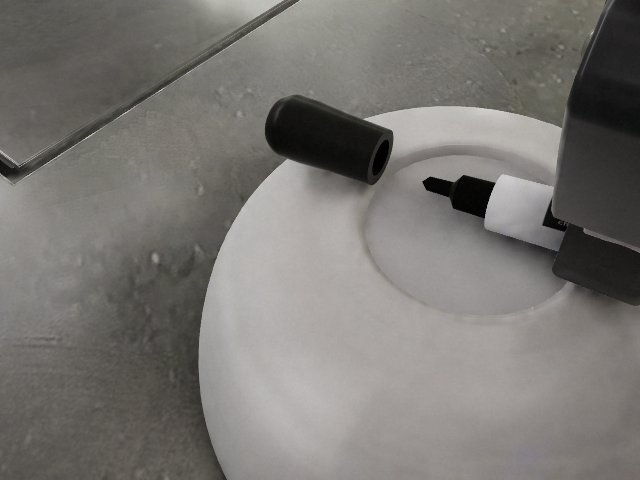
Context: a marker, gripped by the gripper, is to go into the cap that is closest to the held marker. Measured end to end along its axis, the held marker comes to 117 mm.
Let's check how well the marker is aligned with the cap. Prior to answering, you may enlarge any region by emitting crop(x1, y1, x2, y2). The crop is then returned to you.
crop(350, 70, 540, 260)
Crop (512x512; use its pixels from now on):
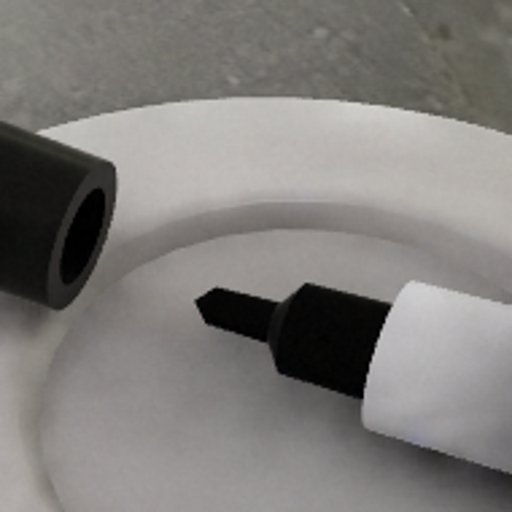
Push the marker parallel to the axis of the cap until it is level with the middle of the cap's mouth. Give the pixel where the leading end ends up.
(85, 261)
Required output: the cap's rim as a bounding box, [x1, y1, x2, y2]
[59, 188, 105, 284]
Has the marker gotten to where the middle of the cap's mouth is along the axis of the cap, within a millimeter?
no
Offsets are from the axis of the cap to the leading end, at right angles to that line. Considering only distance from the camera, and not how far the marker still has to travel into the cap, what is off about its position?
It is too far from the camera
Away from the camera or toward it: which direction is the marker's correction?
Toward the camera.
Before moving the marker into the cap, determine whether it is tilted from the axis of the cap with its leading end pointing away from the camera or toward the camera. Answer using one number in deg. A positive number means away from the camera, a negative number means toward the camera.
+5
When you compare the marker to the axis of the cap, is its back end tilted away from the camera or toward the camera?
toward
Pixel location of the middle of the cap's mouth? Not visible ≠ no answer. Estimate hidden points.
(82, 236)
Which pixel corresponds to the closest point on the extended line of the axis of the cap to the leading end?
(194, 275)
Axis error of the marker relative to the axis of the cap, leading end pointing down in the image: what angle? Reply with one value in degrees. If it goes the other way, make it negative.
+4
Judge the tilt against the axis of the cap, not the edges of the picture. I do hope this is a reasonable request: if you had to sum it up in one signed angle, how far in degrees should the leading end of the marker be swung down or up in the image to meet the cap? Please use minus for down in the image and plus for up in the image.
+4°
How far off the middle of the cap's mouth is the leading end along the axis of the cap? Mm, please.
12.5 mm
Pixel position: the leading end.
(193, 300)
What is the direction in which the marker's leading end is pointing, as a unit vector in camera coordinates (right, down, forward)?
[-0.85, -0.30, 0.43]
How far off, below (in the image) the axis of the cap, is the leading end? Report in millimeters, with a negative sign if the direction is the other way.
+2.4
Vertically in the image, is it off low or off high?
Low
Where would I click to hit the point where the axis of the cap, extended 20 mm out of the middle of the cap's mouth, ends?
(263, 300)
